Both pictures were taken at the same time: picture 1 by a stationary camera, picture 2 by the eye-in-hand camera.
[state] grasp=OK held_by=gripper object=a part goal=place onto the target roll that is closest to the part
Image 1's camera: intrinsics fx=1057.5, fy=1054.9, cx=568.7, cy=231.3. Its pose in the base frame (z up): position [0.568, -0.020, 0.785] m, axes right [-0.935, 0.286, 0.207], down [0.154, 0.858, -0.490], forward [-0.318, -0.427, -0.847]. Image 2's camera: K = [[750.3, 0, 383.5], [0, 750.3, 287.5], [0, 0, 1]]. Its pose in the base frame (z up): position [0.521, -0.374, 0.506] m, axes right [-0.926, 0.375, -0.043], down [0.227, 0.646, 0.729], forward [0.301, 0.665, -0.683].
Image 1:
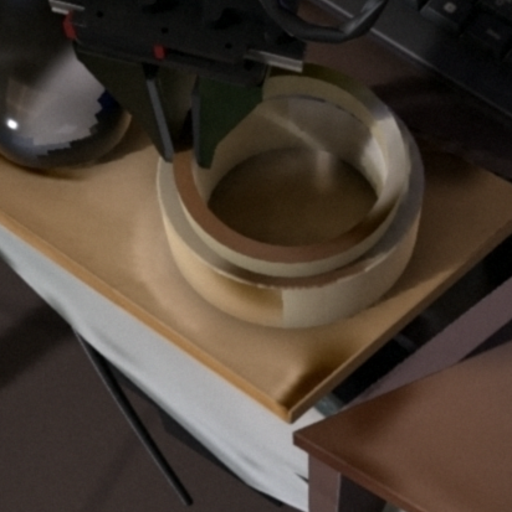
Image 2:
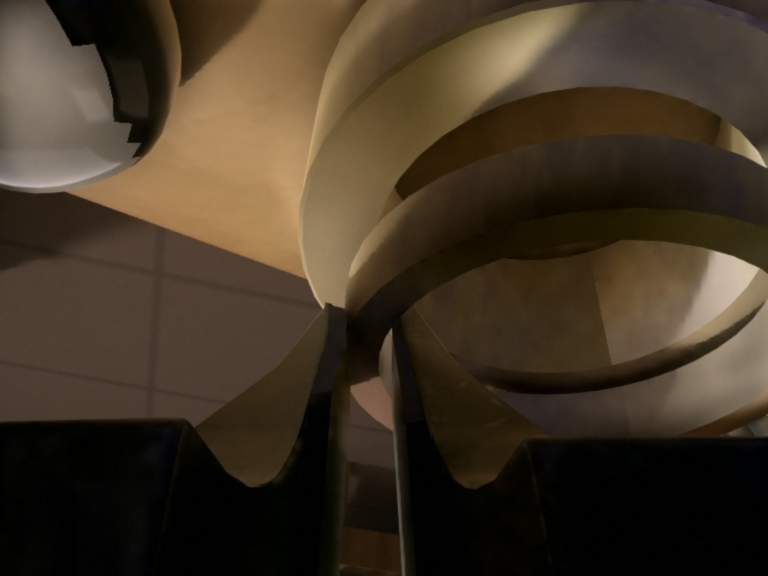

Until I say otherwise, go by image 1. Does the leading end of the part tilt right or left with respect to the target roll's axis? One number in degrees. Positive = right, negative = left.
1
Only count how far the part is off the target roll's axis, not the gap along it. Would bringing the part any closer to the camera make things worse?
Yes
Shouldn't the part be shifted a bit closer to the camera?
No
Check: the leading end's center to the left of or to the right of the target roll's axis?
Left
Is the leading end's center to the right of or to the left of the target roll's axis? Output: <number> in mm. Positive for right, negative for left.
-1
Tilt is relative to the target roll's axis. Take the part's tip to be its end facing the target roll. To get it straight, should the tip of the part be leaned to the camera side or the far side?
Lean it 7° to the camera side.
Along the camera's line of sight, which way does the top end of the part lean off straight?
Toward the camera
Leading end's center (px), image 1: (292,174)
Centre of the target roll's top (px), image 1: (294,173)
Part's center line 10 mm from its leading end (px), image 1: (292,163)
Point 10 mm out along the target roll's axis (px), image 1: (294,160)
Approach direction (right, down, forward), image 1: [-0.21, 0.49, 0.85]
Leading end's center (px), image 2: (570,304)
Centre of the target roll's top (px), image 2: (567,256)
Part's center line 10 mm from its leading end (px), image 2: (577,346)
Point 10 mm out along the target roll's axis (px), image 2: (573,292)
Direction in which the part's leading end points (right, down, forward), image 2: [0.02, -0.81, 0.59]
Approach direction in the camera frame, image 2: [0.04, -0.73, 0.68]
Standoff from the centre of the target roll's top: 8 mm
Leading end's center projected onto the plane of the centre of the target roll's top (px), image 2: (565,275)
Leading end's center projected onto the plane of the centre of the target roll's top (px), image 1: (293,184)
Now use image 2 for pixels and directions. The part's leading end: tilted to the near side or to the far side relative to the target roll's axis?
Near side
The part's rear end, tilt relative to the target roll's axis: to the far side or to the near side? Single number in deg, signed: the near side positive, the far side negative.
-7
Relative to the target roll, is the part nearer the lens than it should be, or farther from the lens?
Farther
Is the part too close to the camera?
No.
